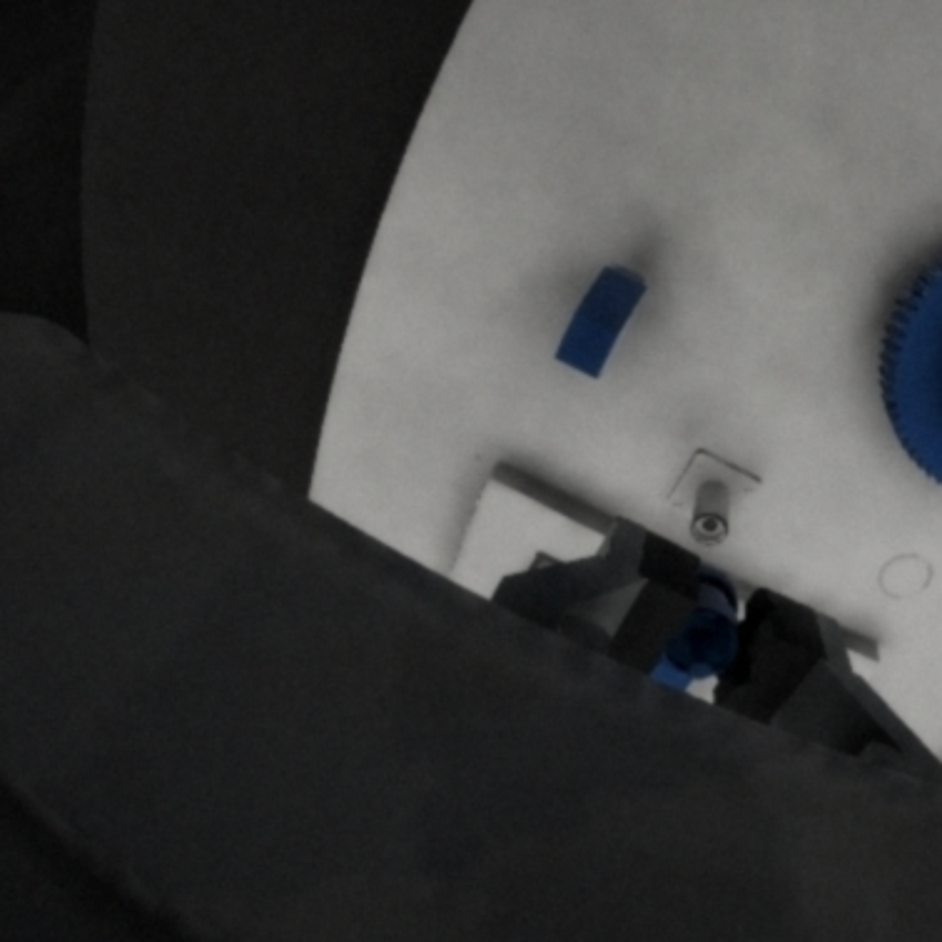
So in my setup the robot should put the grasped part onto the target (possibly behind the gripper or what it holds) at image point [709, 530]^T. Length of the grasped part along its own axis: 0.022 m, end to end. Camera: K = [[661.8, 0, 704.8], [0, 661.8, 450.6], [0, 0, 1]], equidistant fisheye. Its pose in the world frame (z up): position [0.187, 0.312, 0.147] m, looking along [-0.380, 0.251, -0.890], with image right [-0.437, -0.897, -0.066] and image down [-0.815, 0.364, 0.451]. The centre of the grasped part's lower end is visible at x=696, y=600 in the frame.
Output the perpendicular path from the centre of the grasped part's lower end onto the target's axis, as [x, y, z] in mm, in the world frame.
[-4.7, 1.8, 0.0]

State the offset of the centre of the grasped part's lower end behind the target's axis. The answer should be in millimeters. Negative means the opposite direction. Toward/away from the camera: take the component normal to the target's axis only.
-5.0

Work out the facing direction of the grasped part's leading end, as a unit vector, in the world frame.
[-0.13, 0.17, -0.98]

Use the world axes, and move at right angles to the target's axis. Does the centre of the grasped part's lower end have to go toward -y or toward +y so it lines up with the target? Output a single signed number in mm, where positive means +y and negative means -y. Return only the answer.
+1.8

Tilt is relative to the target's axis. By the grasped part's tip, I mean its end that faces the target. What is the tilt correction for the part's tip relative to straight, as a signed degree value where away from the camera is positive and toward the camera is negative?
-11.7°

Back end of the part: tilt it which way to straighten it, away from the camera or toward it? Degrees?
Away from the camera, 11.7°

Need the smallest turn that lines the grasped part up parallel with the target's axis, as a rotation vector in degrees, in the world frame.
[-10, -8, 0]

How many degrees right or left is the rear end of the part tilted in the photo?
4.4° right.

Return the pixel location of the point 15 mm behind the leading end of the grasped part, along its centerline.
x=698, y=644

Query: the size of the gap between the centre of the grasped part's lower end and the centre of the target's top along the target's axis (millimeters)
30.2

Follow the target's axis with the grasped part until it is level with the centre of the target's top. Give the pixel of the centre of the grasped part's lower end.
x=707, y=511

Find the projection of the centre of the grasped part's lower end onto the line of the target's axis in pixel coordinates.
x=699, y=621
